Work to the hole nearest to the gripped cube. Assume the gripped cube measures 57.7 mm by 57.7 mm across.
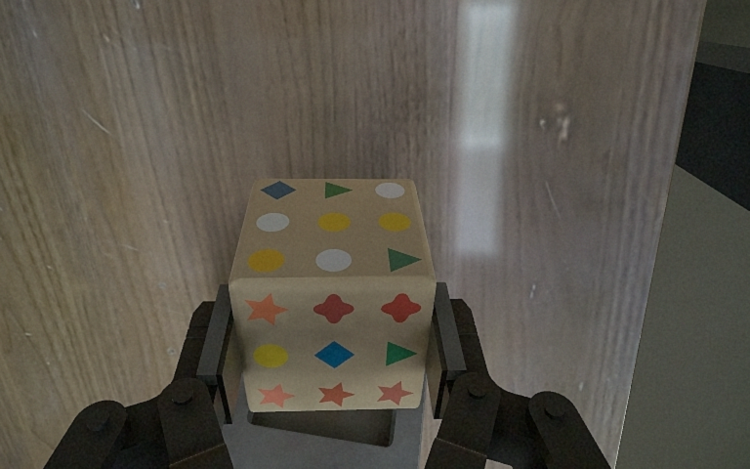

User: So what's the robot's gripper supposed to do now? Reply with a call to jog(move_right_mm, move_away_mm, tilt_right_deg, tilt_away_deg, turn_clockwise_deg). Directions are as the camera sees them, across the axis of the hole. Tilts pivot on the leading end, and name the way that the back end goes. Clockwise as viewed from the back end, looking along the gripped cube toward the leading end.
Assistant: jog(-0.6, 2.9, 5, -23, 10)

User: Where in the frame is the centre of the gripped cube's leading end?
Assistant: (335, 347)

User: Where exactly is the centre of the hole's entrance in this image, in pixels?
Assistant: (332, 363)

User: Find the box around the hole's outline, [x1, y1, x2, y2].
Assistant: [245, 289, 408, 448]

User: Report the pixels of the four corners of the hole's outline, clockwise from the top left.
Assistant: (279, 289), (408, 311), (392, 448), (245, 423)

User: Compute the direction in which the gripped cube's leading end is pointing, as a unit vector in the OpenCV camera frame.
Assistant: [-0.04, 0.81, 0.59]

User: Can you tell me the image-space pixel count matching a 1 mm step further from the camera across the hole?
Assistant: 2.3

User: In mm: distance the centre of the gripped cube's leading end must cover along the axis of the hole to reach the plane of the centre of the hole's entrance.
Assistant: 28.7 mm

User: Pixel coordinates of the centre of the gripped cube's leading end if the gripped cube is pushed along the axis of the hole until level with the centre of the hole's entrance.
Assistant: (332, 370)
